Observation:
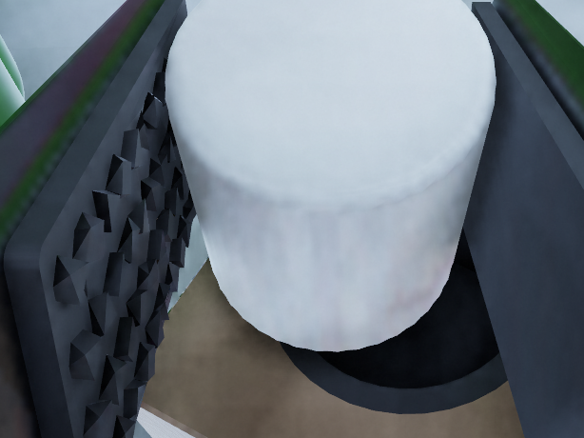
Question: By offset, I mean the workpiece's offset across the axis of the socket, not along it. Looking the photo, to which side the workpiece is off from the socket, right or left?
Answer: Left

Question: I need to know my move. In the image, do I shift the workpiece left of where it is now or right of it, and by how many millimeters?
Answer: Right of it, 8.7 mm

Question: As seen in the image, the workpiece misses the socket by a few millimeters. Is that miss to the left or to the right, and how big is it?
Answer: To the left, 8.7 mm

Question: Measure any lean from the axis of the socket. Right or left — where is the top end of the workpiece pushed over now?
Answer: It is pushed over to the right.

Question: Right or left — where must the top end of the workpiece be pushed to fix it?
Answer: It must be pushed to the left.

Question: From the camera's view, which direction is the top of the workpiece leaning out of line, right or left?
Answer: Right

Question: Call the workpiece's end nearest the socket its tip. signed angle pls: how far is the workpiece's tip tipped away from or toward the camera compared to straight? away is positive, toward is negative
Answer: +8°
